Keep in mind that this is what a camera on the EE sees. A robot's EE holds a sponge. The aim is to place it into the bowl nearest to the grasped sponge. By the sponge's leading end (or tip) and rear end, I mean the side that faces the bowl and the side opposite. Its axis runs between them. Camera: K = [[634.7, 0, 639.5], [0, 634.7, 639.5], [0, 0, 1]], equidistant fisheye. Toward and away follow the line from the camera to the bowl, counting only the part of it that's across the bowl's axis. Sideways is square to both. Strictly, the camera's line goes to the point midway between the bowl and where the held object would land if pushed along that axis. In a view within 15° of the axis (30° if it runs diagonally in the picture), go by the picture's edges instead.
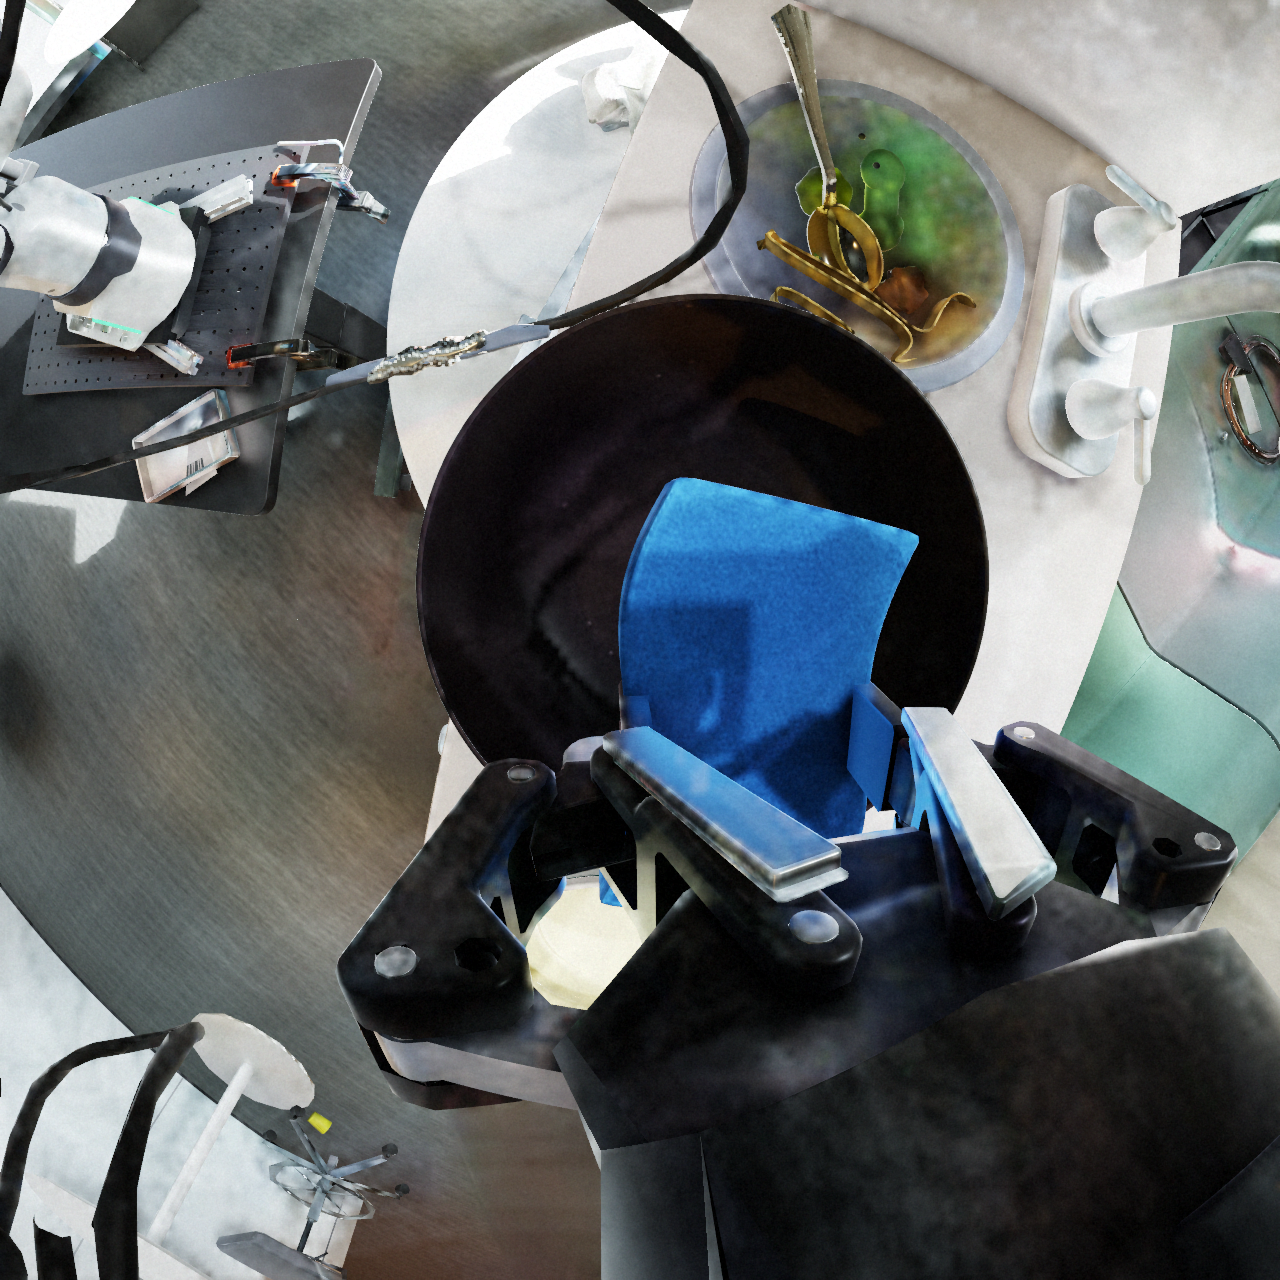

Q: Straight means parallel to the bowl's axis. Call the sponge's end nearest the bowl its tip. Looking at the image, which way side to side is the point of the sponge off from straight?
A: Left

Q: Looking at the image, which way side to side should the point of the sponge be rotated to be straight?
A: Right

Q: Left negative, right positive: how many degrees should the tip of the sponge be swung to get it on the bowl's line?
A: 3.1°

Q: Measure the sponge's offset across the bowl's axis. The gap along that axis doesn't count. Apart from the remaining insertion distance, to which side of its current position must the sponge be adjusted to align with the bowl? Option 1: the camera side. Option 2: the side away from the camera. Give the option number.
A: 1
